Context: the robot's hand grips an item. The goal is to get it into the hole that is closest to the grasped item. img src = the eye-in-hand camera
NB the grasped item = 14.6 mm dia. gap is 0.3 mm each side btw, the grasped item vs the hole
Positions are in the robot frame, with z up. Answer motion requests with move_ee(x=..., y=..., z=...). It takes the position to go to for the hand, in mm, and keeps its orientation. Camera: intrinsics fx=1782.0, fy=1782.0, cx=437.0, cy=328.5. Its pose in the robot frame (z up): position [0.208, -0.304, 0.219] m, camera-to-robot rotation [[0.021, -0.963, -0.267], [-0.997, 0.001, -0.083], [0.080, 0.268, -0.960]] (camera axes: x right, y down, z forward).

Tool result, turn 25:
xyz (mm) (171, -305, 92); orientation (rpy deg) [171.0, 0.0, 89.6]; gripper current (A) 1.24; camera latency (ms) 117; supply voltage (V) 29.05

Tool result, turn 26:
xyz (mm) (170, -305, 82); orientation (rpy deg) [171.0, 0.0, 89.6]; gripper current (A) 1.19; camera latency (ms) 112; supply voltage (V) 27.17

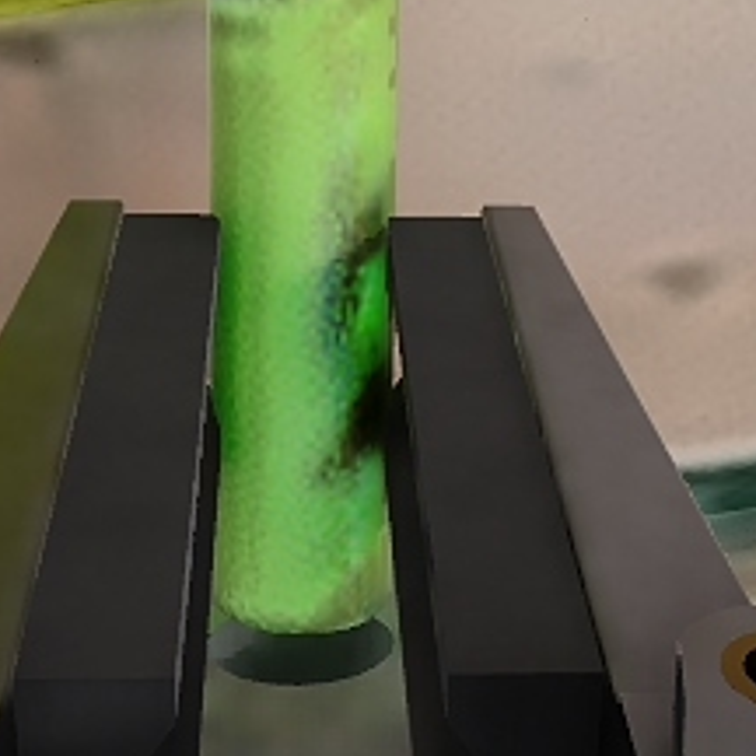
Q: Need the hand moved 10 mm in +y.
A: move_ee(x=170, y=-295, z=82)
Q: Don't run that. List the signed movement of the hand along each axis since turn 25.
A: (-1, 0, -10)
